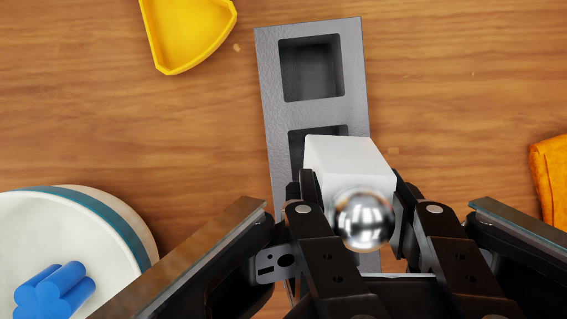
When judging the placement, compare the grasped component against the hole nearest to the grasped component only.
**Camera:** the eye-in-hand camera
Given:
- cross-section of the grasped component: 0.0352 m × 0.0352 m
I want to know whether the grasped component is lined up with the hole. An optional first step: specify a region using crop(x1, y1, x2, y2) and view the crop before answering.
crop(200, 70, 390, 260)
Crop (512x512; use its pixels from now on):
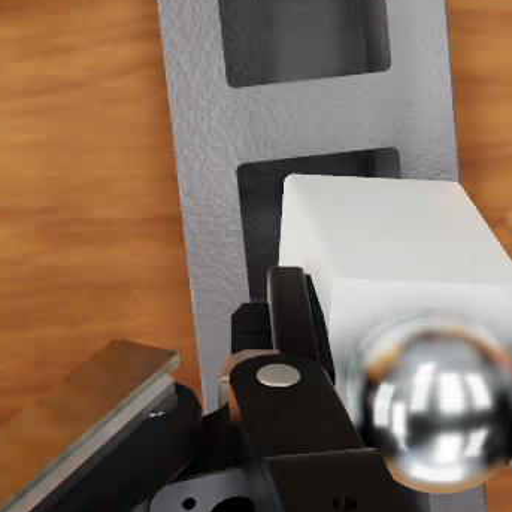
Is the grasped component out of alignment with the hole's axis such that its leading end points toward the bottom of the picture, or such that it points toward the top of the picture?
up
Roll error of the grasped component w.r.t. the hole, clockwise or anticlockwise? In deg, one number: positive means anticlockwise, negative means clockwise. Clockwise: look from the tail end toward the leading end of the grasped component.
-9
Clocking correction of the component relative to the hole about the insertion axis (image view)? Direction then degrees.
CCW 9 deg
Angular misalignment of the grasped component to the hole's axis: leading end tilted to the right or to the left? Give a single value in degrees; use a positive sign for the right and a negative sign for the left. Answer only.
+1
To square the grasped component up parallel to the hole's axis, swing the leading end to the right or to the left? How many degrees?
1° left
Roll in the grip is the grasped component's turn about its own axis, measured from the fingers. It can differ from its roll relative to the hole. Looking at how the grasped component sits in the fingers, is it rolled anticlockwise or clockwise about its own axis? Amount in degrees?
3° clockwise
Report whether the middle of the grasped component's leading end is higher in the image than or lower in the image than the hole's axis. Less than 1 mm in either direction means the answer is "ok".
lower
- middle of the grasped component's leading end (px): (365,262)
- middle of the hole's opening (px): (324,236)
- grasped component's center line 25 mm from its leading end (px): (385,300)
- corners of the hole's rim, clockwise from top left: (235,164), (398,146), (412,306), (252,324)
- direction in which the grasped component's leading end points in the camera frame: [-0.01, -0.26, 0.97]
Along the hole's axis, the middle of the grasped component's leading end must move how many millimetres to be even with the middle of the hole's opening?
Hard to tell when looking along the axis: probably 2 to 27 mm. A side view would settle it.
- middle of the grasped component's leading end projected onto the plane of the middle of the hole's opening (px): (351,248)
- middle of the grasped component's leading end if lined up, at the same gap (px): (336,248)
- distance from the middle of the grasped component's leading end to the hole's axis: 6.5 mm
